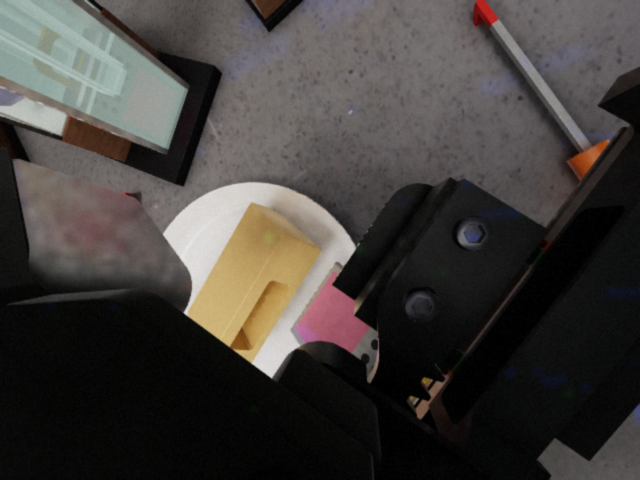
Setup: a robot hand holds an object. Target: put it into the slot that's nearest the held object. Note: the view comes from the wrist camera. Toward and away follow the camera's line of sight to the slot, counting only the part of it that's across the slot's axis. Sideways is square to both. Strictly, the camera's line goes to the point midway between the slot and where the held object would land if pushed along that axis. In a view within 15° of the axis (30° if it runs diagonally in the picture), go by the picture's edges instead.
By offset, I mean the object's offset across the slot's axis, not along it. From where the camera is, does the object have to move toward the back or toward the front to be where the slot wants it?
back

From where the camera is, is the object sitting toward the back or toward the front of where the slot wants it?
front

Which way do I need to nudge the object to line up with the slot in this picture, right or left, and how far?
Left, 34.5 mm
